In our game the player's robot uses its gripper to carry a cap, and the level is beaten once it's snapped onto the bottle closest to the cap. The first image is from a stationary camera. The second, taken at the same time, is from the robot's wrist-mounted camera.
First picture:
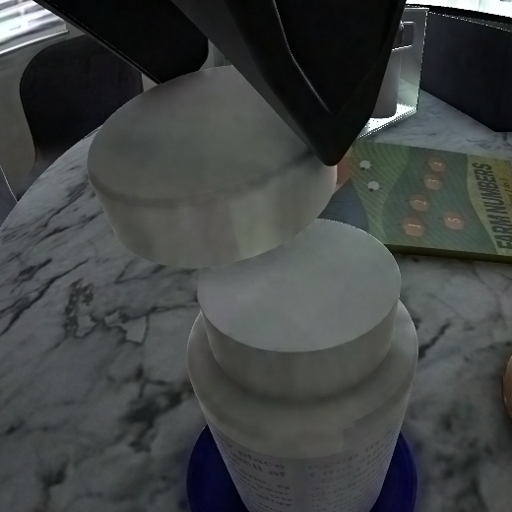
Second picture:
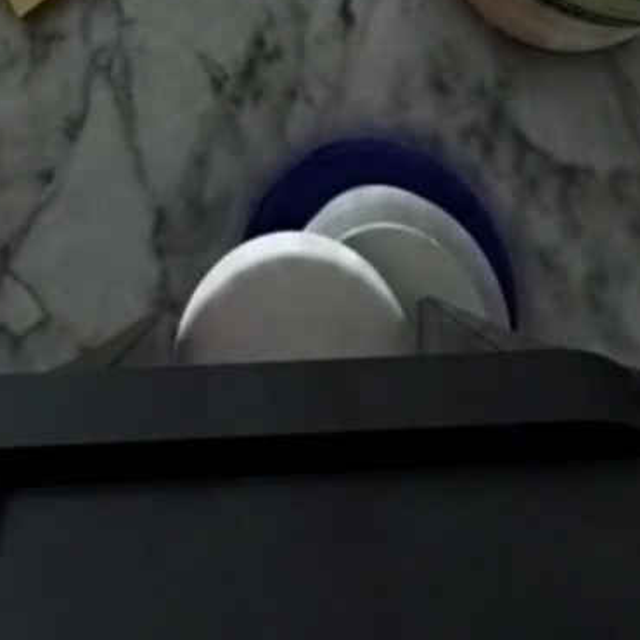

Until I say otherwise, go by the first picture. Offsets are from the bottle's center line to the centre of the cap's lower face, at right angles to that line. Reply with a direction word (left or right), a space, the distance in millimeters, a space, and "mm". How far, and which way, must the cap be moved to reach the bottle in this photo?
right 13.5 mm
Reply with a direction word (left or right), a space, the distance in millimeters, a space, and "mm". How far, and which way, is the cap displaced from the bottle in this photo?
left 13.5 mm
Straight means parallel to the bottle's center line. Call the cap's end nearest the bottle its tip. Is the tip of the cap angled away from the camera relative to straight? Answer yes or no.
yes
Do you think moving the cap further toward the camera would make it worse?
No
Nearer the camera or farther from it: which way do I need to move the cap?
Nearer the camera.
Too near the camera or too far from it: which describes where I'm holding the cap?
Too far from it.
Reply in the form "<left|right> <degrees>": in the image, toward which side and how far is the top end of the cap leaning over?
left 3
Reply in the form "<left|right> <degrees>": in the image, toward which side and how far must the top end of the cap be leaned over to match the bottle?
right 3
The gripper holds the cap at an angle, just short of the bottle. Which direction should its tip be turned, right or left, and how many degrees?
Left, 3 degrees
